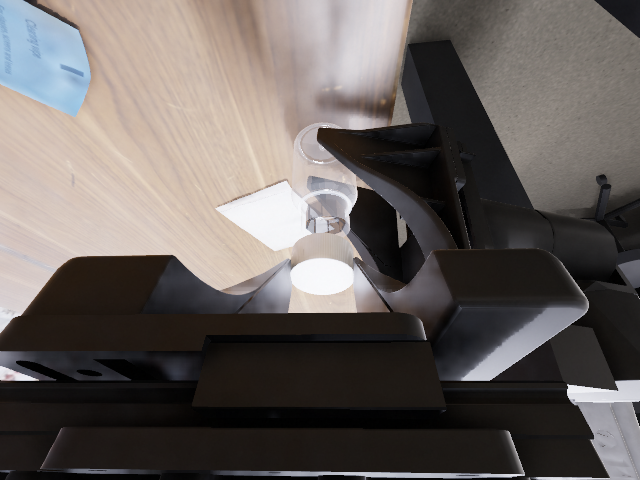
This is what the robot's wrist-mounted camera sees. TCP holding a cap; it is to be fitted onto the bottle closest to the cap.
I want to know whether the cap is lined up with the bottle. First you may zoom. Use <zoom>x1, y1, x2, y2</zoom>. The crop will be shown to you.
<zoom>250, 160, 380, 290</zoom>
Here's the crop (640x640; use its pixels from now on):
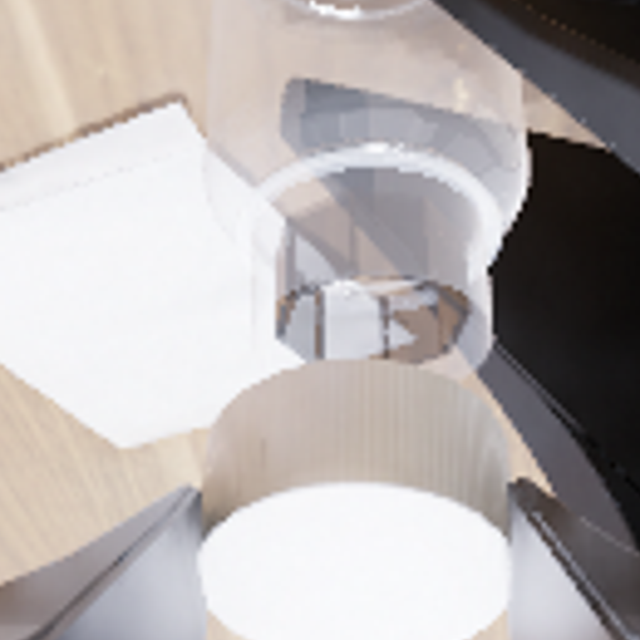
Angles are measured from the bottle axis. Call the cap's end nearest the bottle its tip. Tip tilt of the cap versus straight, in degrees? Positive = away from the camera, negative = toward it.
+11°
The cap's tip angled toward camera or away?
away
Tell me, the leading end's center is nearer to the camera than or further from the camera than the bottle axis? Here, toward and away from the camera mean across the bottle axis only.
nearer
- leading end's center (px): [356, 459]
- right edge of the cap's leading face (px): [508, 458]
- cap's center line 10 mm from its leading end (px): [356, 526]
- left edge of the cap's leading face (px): [205, 460]
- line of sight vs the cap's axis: 51°
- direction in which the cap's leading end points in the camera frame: [0.01, -0.75, 0.66]
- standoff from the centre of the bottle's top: 21 mm
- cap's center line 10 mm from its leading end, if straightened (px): [357, 534]
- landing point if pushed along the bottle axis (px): [353, 314]
